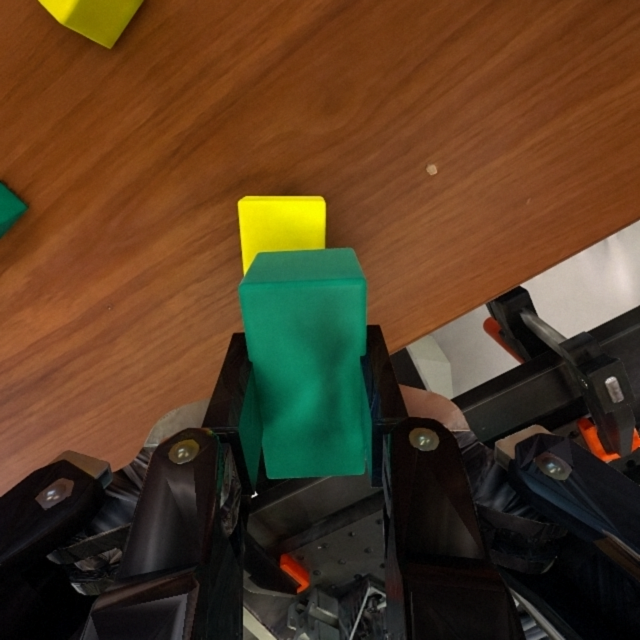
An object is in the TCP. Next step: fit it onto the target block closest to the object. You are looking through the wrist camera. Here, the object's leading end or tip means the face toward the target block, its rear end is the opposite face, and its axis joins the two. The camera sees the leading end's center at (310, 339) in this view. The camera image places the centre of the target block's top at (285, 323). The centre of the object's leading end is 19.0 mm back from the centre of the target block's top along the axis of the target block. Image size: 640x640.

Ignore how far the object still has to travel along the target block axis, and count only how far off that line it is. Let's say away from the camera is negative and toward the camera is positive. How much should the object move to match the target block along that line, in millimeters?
-4 mm
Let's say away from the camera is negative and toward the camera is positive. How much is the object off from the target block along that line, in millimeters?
+4 mm
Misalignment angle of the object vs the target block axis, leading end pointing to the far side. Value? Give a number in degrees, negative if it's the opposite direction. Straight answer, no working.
0
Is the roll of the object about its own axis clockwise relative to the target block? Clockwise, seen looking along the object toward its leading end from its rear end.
no
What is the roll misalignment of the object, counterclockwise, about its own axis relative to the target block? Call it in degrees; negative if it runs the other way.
3
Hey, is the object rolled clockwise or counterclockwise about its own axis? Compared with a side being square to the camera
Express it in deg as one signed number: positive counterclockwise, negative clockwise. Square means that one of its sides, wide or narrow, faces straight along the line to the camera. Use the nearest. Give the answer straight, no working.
4
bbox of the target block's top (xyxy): [235, 199, 326, 416]
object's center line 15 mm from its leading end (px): (310, 363)
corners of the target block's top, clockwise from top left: (235, 199), (326, 200), (323, 416), (255, 416)
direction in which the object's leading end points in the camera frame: [-0.02, -0.42, 0.91]
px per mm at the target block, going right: 2.6
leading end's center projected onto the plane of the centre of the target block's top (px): (310, 315)
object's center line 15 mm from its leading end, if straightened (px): (310, 363)
